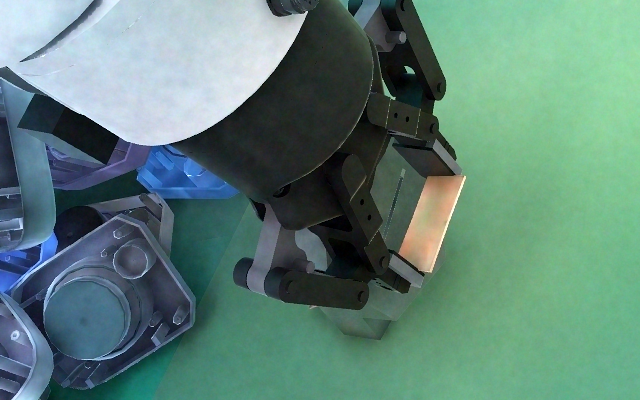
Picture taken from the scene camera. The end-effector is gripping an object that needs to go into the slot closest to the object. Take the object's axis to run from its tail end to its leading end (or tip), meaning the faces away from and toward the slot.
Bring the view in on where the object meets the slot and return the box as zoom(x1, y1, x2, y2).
zoom(330, 150, 480, 300)
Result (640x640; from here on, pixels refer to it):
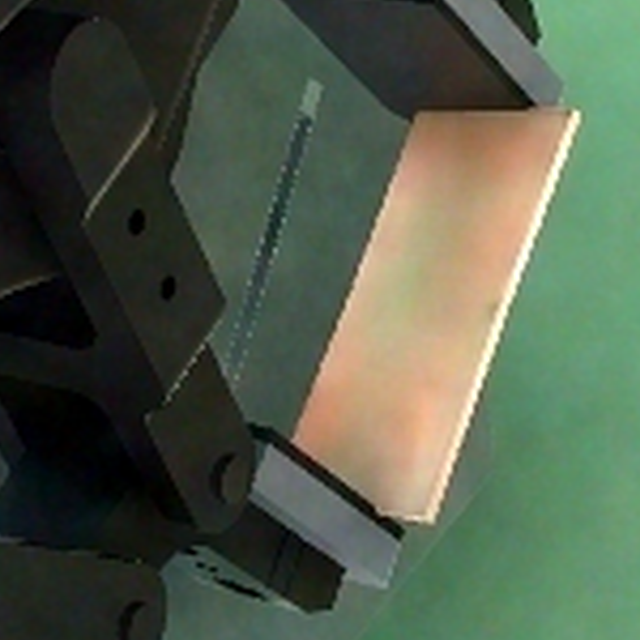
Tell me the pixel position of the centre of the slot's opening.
(252, 299)
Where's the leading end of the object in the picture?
(348, 299)
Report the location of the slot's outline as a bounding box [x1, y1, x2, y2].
[189, 109, 312, 499]
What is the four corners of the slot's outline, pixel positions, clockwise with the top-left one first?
(301, 109), (312, 118), (201, 499), (189, 491)
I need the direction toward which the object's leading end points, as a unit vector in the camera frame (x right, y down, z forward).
[-0.58, 0.00, 0.82]
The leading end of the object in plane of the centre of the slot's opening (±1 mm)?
no
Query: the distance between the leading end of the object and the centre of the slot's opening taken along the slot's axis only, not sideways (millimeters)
19.0
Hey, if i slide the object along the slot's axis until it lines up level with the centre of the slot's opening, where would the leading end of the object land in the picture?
(229, 304)
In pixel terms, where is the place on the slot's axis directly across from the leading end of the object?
(370, 294)
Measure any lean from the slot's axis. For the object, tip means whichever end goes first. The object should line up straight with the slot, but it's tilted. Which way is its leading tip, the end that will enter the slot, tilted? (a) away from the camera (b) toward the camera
a
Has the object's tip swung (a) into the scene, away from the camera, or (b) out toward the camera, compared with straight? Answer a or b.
a
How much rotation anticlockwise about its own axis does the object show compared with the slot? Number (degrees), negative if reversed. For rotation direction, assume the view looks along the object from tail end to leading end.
-1
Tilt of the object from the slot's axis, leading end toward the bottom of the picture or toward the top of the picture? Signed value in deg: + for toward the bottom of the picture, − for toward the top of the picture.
-3
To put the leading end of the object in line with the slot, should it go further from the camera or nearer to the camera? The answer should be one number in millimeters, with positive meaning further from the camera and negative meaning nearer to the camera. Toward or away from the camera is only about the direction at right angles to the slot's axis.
4.2
